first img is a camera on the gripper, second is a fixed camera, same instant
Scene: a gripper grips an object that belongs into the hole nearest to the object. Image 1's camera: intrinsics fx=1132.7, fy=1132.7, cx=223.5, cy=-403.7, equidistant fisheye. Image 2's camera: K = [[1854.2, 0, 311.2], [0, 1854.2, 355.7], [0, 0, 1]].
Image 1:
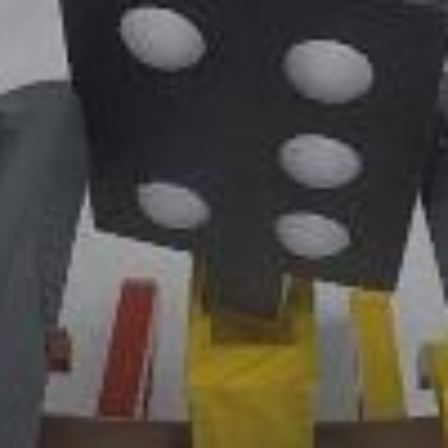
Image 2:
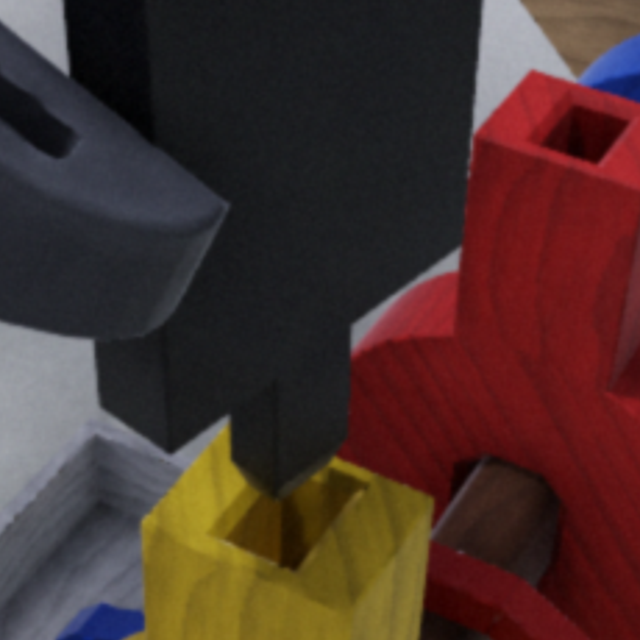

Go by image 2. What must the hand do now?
Turn the object 13.7° counterclockwise, as seen from its top. Then push it straight in.
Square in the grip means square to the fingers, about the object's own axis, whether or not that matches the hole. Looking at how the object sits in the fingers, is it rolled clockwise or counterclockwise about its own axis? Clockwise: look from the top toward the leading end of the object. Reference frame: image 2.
clockwise
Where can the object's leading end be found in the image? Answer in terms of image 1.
(247, 305)
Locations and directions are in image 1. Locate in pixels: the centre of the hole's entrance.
(251, 316)
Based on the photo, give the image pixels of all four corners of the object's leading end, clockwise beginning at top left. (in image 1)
(221, 283), (284, 297), (275, 327), (211, 313)
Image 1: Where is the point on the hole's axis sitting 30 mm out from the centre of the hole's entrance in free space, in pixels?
(247, 168)
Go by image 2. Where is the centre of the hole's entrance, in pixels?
(289, 508)
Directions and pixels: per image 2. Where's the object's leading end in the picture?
(289, 474)
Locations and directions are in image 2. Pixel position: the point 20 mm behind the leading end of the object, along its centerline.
(290, 267)
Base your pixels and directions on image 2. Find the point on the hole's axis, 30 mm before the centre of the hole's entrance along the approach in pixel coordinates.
(301, 185)
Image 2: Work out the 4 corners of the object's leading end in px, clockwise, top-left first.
(237, 485), (301, 437), (340, 463), (276, 512)
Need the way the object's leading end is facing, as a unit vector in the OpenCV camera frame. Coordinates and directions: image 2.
[-0.01, 0.74, 0.67]
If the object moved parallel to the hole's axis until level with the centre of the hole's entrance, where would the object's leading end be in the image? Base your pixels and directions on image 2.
(288, 504)
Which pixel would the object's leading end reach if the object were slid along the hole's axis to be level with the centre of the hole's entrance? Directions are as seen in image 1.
(248, 318)
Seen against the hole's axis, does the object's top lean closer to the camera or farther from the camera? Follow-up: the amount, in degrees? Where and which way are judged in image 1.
0.7° closer
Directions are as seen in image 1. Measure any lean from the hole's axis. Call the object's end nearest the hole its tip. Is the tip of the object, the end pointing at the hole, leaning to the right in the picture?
No
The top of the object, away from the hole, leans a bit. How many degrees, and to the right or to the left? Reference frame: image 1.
1.6° to the right
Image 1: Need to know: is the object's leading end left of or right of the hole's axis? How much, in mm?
0.4 mm left
